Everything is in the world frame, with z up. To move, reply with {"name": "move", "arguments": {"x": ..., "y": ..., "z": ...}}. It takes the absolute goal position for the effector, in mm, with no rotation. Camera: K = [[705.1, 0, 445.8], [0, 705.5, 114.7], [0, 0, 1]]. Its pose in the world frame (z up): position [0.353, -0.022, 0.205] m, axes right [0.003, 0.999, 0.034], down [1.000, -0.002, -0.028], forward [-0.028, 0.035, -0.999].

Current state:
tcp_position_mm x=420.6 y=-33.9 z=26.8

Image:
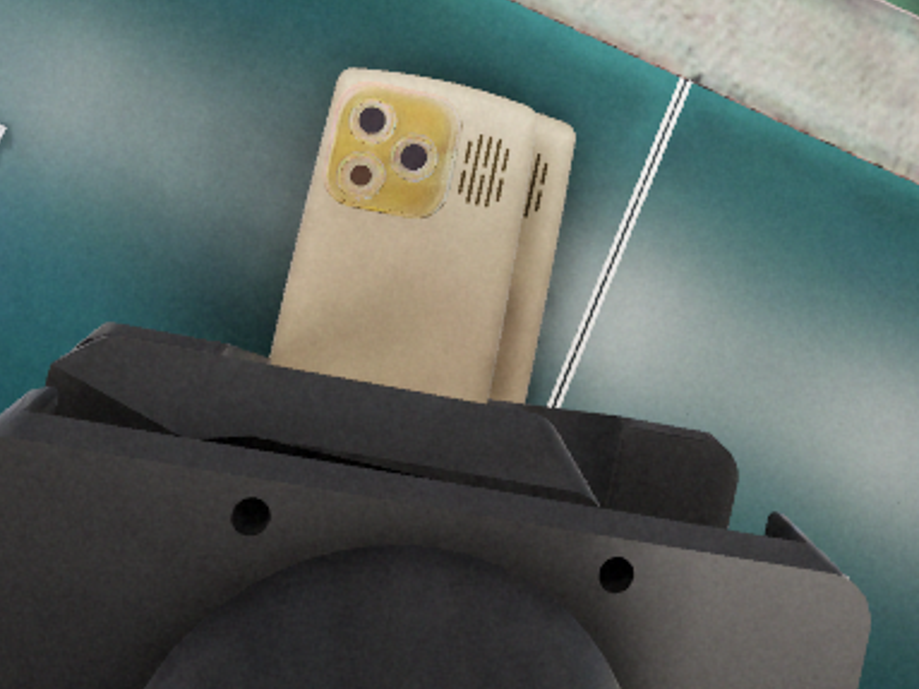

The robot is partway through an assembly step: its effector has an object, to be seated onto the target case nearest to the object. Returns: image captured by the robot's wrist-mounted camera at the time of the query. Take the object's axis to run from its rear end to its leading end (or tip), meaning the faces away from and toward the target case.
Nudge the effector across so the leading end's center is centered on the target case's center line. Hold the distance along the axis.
{"name": "move", "arguments": {"x": 423.5, "y": -22.7, "z": 26.8}}

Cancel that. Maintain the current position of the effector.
{"name": "move", "arguments": {"x": 420.6, "y": -33.9, "z": 26.8}}
